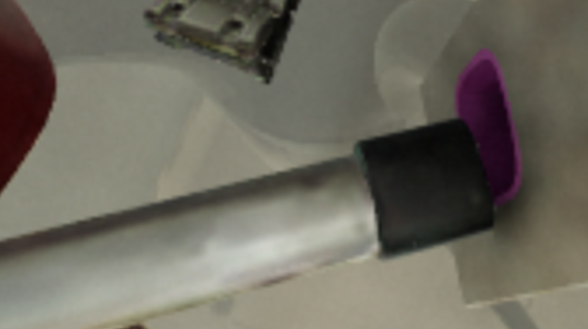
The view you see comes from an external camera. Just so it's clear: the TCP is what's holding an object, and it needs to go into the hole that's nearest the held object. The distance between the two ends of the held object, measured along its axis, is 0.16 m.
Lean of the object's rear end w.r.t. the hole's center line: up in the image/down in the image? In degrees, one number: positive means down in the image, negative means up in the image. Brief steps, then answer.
Leading end at (475, 175)
50 mm back along its center line: (51, 287)
If it were straight, that would be at (33, 237)
The difference has a component of 54.6 px down in the image
At about 9.38 px/mm, that's 54.6 / 9.38 = 5.8 mm
Its rear end leans asin(5.8 / 50) = 7° that way, so its leading end points up in the image
=> 7
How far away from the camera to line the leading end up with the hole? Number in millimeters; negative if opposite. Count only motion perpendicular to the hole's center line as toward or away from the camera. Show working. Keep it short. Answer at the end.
Leading end at (475, 175), hole at (484, 131)
Gap along the axis ≈ 0.5 mm
Pushed straight in, it lands at (478, 174)
Its miss has a component of 11.6 px farther from the camera
Scale that way ≈ 3.0 px/mm
Offset = 11.6 / 3.0 = 3.9 mm
=> -3.9
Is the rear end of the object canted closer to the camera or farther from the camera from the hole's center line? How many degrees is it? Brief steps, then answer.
If it were straight, the object would be seen about 69° from end-on
It's seen about 73° from end-on
Its rear end leans 73 - 69 = 4° farther from the camera, so its leading end points closer to the camera
=> 4 degrees farther
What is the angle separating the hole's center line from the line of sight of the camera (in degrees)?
68
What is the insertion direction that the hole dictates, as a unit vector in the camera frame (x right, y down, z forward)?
[0.95, -0.11, 0.28]
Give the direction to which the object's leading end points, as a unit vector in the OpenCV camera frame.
[0.95, -0.23, 0.23]
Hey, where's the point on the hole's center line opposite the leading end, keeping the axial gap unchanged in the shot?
(480, 132)
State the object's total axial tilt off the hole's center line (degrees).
8
